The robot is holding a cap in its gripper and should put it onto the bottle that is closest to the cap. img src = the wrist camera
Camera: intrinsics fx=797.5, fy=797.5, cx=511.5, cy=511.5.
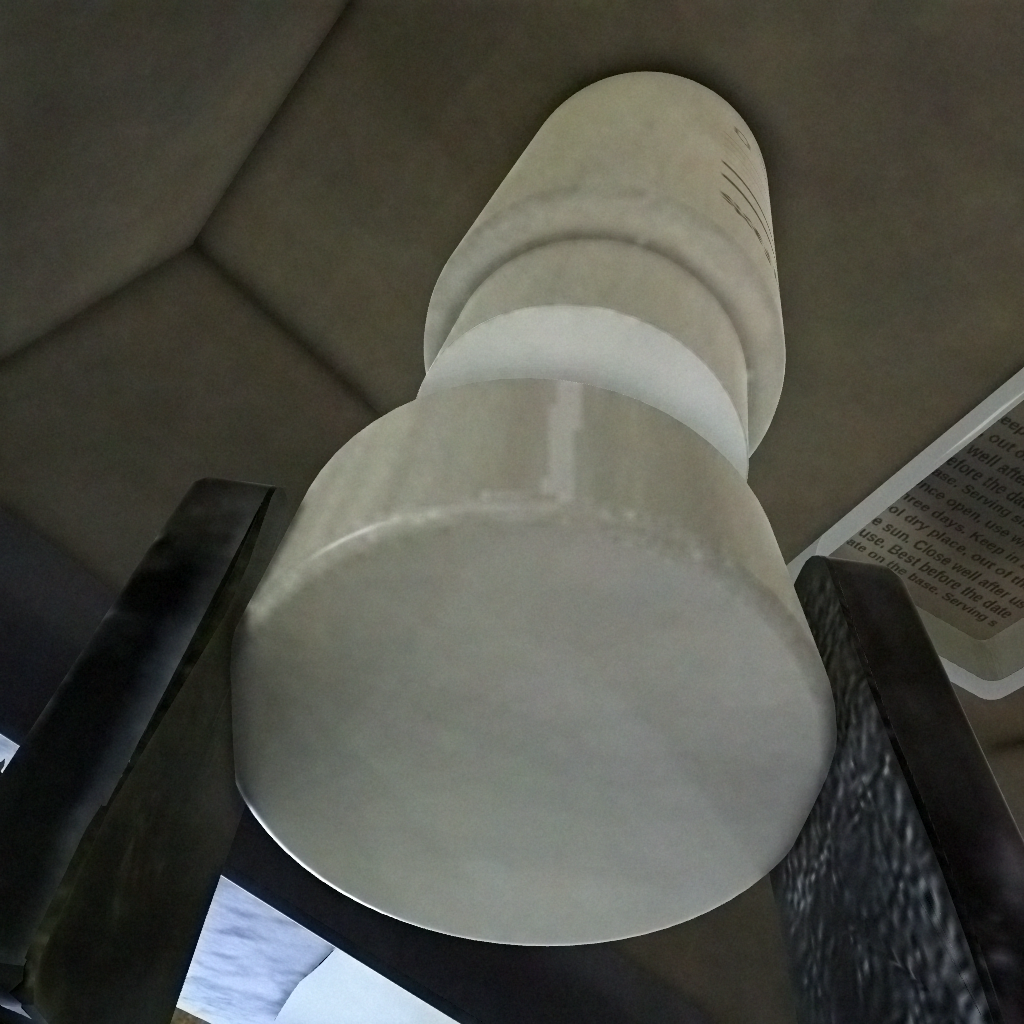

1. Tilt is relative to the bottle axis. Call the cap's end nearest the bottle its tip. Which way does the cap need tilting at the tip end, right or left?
Right
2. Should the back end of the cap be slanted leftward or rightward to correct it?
It should be slanted leftward.
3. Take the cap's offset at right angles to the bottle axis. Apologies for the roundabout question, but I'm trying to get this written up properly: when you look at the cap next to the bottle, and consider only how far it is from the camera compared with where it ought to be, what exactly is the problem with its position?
It's too close to the camera
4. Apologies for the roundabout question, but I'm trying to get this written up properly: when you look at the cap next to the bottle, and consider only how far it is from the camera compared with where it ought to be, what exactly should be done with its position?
Move it farther from the camera
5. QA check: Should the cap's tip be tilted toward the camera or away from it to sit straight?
The tip should be tilted 8° toward the camera.
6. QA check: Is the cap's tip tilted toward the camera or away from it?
The tip is tilted 8° away from the camera.
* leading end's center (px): (531, 610)
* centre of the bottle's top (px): (574, 467)
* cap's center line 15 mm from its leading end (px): (524, 734)
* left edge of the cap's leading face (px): (282, 565)
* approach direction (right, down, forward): [0.21, -0.62, 0.76]
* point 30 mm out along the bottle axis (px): (525, 655)
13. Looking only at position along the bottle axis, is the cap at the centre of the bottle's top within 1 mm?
no
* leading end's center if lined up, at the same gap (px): (532, 629)
